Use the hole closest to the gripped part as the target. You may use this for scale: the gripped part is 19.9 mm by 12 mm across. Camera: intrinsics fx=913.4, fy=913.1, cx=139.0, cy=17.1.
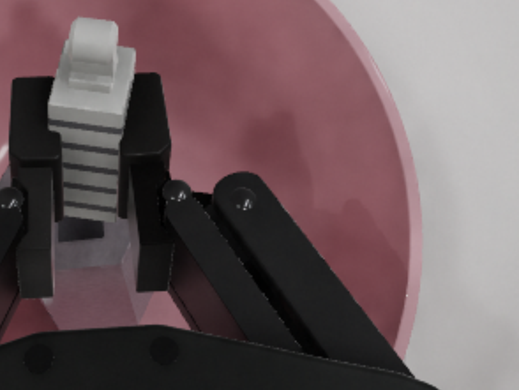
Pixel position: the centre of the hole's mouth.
(71, 195)

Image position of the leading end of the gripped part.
(92, 172)

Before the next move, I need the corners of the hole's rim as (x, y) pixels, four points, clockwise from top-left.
(40, 154), (98, 148), (104, 237), (42, 244)

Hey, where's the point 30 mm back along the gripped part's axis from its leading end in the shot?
(93, 66)

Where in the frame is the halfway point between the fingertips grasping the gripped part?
(85, 102)

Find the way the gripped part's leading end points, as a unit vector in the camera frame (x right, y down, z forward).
[-0.04, 0.69, 0.73]

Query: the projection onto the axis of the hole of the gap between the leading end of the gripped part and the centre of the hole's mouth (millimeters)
36.2 mm

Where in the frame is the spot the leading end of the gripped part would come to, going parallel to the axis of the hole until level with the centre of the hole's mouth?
(112, 241)

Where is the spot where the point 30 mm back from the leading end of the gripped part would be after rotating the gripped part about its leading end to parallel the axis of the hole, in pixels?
(68, 92)

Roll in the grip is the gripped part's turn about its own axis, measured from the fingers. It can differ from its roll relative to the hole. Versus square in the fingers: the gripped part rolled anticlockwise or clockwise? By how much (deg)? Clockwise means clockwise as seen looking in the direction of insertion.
Clockwise, 12.5°

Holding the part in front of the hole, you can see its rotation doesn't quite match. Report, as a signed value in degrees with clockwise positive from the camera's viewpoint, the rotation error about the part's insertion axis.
+12.3 degrees

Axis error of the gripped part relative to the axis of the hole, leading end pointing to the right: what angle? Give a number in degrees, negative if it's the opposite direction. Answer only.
-9.7

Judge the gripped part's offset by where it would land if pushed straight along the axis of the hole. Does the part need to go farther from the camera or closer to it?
Farther from the camera, by 13.6 mm.

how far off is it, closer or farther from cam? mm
closer, 13.6 mm

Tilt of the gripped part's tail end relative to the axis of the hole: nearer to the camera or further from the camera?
Further

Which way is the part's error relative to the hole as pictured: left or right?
Right

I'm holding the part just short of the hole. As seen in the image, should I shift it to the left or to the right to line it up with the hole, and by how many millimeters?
To the left, 5.4 mm
